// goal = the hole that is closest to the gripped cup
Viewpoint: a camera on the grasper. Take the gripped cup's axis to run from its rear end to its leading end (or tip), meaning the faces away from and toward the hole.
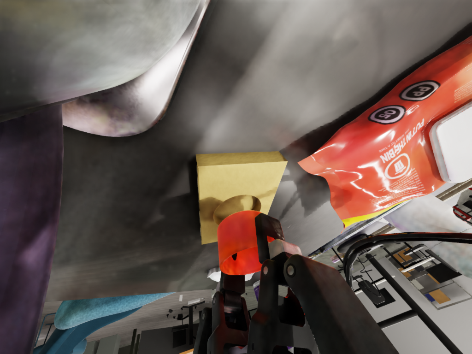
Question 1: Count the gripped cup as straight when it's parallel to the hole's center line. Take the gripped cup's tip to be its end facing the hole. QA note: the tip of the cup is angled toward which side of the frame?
Right
